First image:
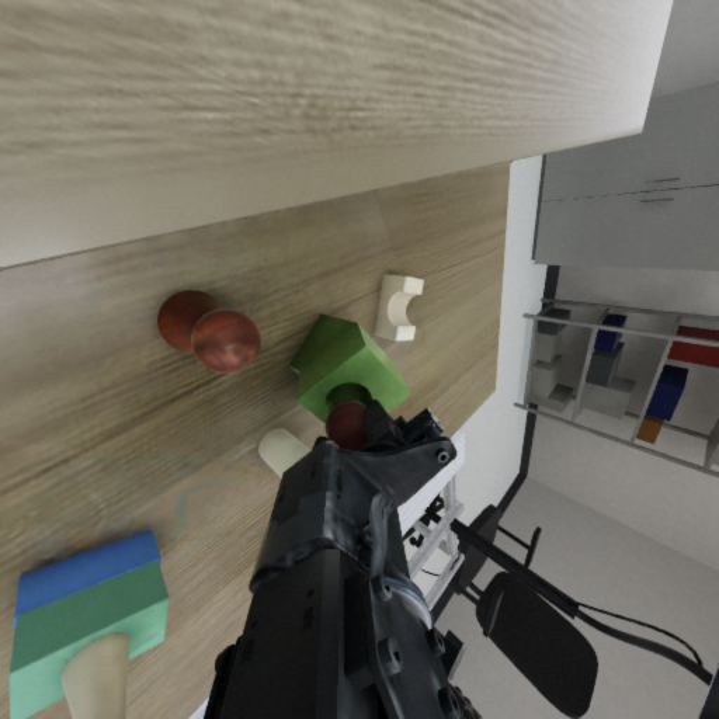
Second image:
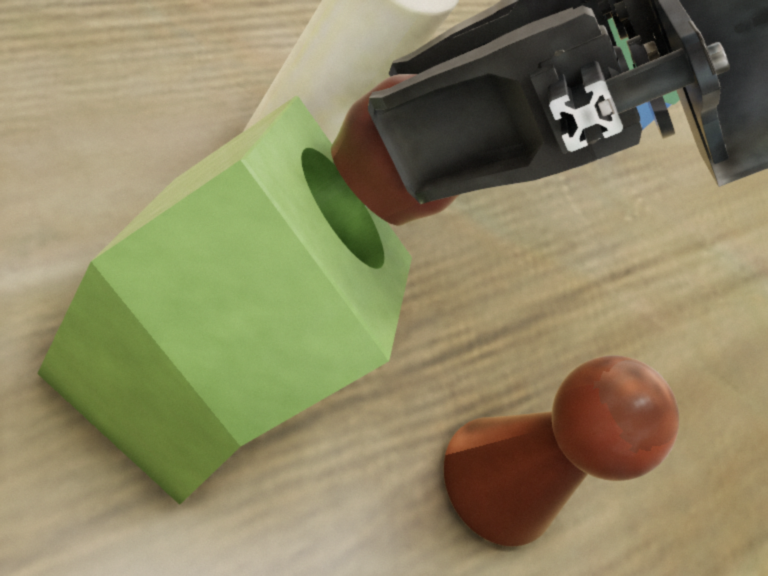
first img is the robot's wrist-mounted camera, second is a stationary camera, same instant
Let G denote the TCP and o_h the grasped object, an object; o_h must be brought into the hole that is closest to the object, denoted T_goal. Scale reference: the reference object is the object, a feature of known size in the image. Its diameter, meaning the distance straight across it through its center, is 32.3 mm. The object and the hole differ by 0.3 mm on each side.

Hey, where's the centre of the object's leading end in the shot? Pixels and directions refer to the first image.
(346, 413)
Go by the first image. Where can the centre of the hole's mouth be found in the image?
(348, 402)
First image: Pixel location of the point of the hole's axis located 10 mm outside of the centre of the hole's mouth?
(350, 411)
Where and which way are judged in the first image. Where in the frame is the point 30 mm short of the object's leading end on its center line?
(357, 447)
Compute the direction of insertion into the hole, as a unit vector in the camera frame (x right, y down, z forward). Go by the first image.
[-0.13, -0.46, 0.88]
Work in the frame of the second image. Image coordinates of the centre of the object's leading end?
(369, 183)
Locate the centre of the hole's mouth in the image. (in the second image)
(344, 207)
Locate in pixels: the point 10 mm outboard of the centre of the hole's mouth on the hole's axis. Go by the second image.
(378, 185)
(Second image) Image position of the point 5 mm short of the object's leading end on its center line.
(384, 170)
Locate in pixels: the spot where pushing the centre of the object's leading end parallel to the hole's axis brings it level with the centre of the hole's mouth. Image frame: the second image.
(343, 199)
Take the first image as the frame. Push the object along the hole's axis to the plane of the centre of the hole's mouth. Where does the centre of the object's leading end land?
(345, 406)
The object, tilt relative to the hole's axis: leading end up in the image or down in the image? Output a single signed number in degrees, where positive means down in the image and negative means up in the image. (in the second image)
+8
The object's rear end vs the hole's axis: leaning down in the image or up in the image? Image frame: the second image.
up
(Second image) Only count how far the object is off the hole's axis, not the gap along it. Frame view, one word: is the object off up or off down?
up
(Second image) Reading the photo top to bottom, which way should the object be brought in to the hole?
Toward the bottom
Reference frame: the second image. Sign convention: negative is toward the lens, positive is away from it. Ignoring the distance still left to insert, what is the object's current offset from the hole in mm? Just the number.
3.6
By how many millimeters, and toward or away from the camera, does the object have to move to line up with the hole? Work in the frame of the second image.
3.6 mm toward the camera.
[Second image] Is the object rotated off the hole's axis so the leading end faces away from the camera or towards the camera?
away
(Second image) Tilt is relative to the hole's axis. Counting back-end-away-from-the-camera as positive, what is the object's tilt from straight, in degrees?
-4 degrees
